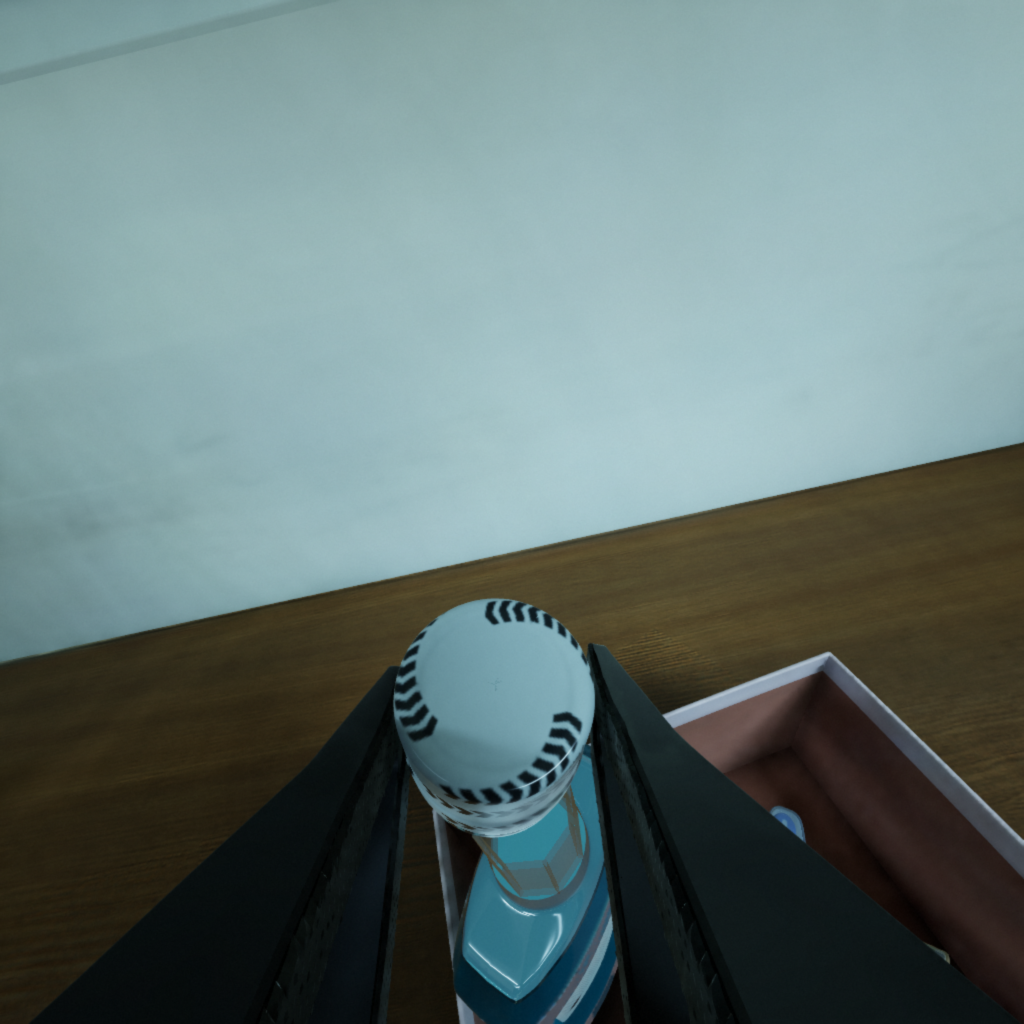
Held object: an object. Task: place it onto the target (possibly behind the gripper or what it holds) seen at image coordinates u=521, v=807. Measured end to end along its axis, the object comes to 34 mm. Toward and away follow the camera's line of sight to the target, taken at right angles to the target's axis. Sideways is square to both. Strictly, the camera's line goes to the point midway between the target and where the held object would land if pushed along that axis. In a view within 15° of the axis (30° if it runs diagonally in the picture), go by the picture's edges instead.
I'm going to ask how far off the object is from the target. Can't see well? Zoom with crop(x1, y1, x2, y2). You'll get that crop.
crop(260, 510, 650, 900)
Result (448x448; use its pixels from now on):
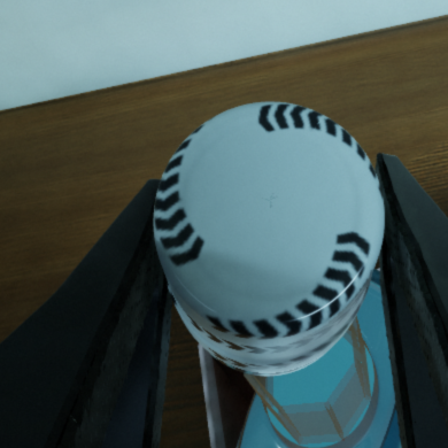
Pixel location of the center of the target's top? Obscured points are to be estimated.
(300, 341)
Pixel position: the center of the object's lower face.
(269, 267)
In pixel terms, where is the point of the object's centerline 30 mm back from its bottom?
(269, 209)
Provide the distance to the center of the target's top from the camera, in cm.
13.5 cm
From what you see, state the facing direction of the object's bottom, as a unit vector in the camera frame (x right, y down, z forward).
[-0.03, 0.65, 0.76]
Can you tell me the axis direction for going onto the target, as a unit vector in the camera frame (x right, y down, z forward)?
[0.18, 0.76, 0.63]
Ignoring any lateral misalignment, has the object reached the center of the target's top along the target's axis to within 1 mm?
No
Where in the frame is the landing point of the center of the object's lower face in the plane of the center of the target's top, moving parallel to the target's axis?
(298, 330)
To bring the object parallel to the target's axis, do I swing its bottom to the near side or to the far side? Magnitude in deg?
Near side, 14.3°
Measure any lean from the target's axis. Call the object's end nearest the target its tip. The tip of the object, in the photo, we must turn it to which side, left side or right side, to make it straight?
right
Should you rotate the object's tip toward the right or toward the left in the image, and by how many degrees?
Toward the right, 6.3°
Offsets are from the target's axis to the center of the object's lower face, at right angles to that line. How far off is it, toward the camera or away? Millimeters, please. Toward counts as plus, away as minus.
-2 mm
